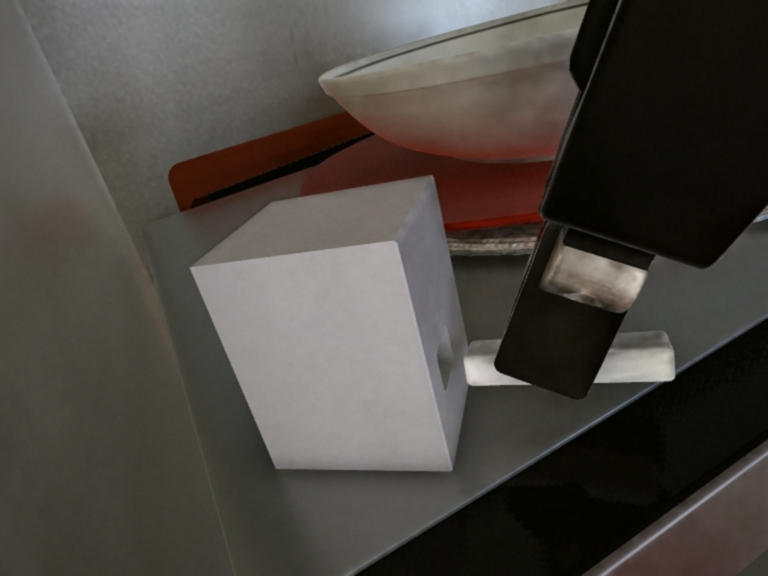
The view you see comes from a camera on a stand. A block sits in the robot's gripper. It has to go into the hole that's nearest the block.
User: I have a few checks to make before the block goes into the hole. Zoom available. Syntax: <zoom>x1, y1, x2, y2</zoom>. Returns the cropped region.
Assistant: <zoom>380, 240, 640, 500</zoom>
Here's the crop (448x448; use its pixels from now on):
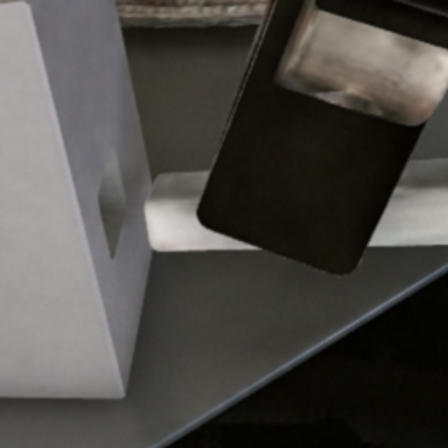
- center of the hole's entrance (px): [112, 201]
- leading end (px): [152, 211]
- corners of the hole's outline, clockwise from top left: [113, 140], [127, 204], [112, 265], [96, 198]
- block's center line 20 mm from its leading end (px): [288, 206]
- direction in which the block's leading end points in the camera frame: [-0.93, 0.09, 0.35]
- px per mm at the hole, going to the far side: 1.5
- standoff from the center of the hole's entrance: 5 mm
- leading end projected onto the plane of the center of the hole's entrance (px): [119, 213]
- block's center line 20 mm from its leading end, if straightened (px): [288, 204]
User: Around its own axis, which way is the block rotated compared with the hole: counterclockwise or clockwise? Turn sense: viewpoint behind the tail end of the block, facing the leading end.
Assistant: clockwise
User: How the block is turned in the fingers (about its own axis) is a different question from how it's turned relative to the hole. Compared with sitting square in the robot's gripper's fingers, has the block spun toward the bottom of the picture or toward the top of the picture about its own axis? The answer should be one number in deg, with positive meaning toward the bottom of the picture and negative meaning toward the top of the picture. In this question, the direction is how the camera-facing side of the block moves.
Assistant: -2
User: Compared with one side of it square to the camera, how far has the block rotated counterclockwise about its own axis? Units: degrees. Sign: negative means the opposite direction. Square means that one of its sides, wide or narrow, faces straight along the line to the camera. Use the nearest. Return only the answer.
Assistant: 25
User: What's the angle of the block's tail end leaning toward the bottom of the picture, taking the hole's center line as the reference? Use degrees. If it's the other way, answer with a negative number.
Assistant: 1
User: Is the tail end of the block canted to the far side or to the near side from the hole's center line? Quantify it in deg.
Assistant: near side, 2°
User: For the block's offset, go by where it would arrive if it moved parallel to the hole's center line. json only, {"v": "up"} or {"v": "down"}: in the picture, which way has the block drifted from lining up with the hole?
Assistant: {"v": "down"}
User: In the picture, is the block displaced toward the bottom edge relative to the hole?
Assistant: Yes
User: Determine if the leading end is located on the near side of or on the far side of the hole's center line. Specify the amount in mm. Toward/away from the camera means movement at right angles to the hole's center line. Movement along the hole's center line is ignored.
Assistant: far side, 4 mm
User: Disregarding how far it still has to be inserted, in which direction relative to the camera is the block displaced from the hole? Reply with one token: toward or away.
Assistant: away
